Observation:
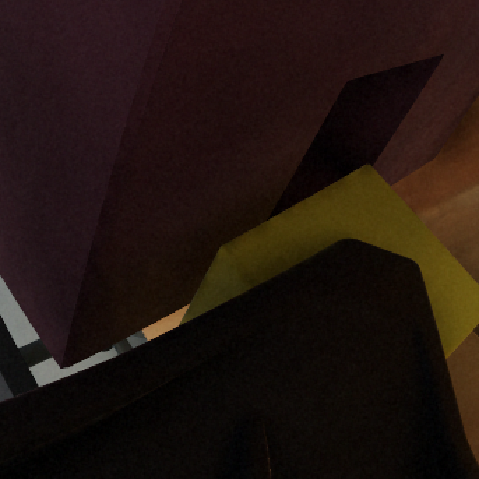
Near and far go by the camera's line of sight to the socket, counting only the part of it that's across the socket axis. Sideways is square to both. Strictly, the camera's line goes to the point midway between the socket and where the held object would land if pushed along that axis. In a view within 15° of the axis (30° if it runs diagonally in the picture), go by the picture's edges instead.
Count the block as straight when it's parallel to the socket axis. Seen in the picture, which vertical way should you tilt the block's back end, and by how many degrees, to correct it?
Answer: Up, 5°

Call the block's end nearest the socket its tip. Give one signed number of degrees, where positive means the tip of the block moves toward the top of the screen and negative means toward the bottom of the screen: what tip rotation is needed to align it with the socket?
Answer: -5

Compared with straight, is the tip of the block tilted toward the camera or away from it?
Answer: The tip is tilted 2° toward the camera.

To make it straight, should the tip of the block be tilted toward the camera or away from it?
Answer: The tip should be tilted 2° away from the camera.

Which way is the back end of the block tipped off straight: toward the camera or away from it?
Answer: The back end is tipped away from the camera.

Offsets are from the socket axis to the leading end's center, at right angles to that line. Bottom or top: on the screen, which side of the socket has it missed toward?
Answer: bottom

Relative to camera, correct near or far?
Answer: Far
